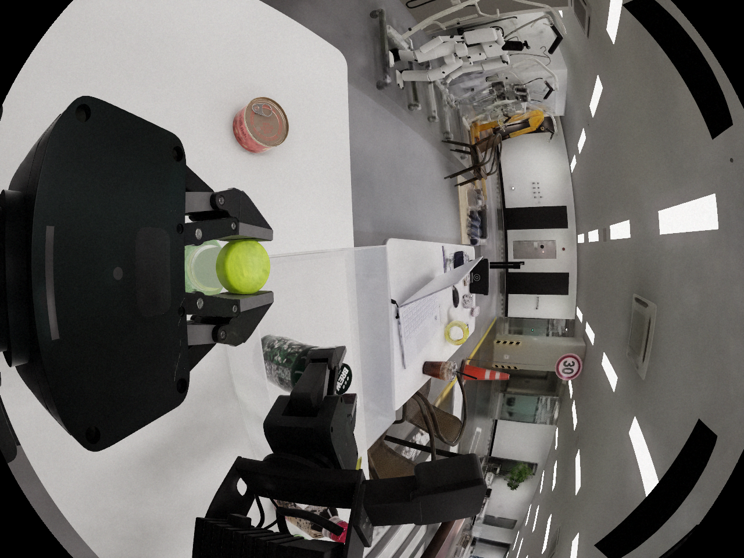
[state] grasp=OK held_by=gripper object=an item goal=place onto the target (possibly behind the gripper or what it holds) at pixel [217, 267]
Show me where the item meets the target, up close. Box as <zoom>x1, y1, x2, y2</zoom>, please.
<zoom>170, 200, 270, 300</zoom>
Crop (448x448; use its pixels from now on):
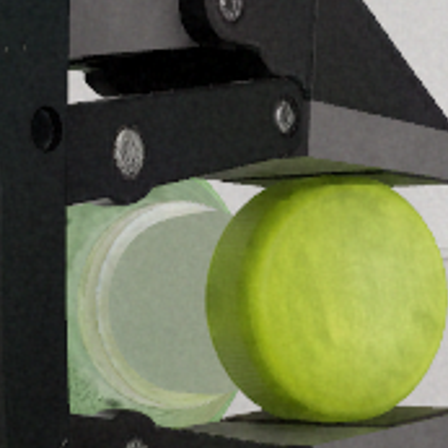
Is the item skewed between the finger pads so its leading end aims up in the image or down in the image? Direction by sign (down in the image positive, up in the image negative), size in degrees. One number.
+1.0
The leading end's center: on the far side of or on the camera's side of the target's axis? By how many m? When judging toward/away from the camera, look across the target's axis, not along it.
far side, 0.0019 m
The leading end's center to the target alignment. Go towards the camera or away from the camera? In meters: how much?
towards, 0.0019 m
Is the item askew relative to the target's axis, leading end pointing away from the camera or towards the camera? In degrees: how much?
away, 1.7°
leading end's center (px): (310, 299)
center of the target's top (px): (213, 302)
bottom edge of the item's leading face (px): (317, 421)
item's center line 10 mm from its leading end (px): (349, 298)
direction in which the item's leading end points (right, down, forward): [-0.82, -0.02, 0.57]
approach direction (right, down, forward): [-0.84, -0.01, 0.54]
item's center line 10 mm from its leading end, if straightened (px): (351, 297)
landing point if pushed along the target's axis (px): (225, 304)
